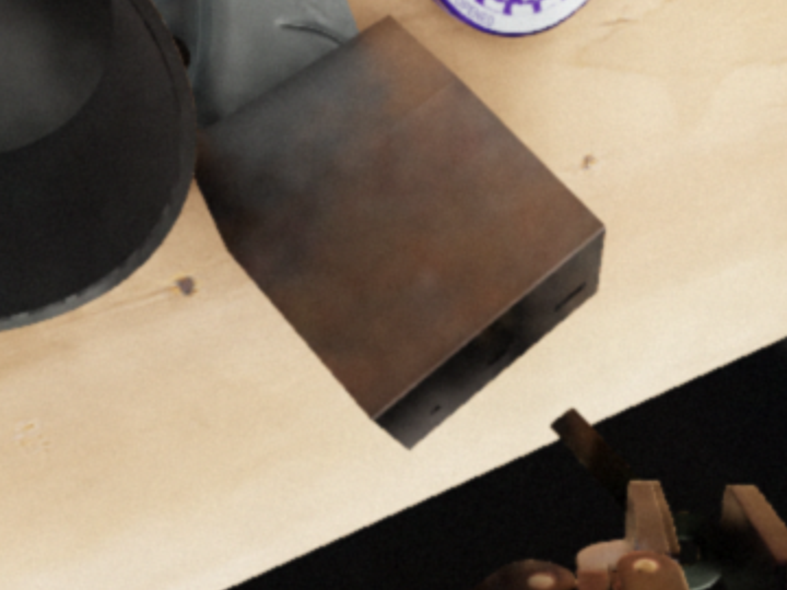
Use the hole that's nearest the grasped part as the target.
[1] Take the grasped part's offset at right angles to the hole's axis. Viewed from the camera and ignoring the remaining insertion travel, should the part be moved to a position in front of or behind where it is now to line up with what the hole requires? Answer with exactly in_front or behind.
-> in_front

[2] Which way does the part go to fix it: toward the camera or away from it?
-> Toward the camera, 6.7 mm.

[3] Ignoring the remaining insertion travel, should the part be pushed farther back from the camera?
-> No.

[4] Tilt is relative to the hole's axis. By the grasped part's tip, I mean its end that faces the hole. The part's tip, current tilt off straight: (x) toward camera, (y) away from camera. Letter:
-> y

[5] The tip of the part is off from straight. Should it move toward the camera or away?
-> toward
